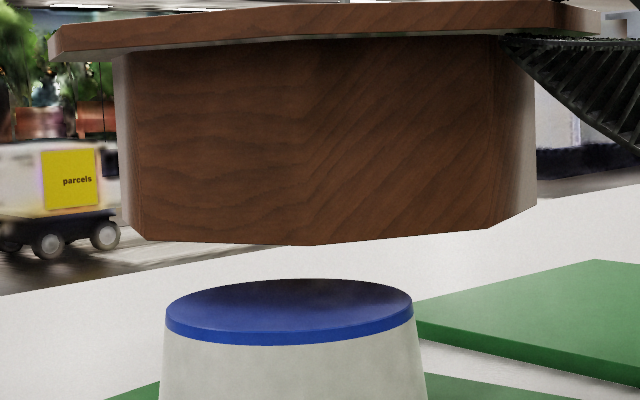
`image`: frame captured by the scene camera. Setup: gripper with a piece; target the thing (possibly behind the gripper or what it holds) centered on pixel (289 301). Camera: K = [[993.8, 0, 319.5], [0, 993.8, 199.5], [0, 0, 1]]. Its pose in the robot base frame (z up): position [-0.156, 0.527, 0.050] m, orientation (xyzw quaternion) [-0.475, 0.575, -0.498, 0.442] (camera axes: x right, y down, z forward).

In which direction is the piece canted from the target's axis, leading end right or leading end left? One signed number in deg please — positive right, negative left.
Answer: 1
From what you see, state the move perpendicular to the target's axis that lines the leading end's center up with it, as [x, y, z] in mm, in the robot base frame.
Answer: [-29.3, 14.6, 0.0]
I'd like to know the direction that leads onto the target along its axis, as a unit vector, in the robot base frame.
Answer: [0.00, 0.00, -1.00]
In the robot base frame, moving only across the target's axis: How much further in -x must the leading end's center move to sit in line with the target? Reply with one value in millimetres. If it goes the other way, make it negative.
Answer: 29.3
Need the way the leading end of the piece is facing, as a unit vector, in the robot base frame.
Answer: [0.00, -0.01, -1.00]
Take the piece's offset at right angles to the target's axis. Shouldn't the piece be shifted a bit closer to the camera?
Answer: Yes
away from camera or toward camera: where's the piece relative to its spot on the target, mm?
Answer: away from camera, 31.1 mm
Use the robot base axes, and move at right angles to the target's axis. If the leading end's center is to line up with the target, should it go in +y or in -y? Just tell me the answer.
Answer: +y
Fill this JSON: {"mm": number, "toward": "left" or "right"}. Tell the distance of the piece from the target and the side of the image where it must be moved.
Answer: {"mm": 10.3, "toward": "left"}
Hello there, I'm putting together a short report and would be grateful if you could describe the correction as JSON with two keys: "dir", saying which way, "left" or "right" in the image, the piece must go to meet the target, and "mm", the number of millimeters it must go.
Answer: {"dir": "left", "mm": 10.3}
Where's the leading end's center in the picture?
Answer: (326, 212)
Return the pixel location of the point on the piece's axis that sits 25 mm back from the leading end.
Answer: (322, 120)
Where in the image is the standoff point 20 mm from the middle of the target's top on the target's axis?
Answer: (286, 219)
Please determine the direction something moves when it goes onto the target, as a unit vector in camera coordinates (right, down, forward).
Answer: [0.04, 0.99, 0.11]
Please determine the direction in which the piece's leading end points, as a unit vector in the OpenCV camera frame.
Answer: [0.05, 0.99, 0.11]
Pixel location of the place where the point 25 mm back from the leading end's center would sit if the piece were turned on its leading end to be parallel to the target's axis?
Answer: (323, 120)
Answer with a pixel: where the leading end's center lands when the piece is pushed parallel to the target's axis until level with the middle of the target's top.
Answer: (328, 275)
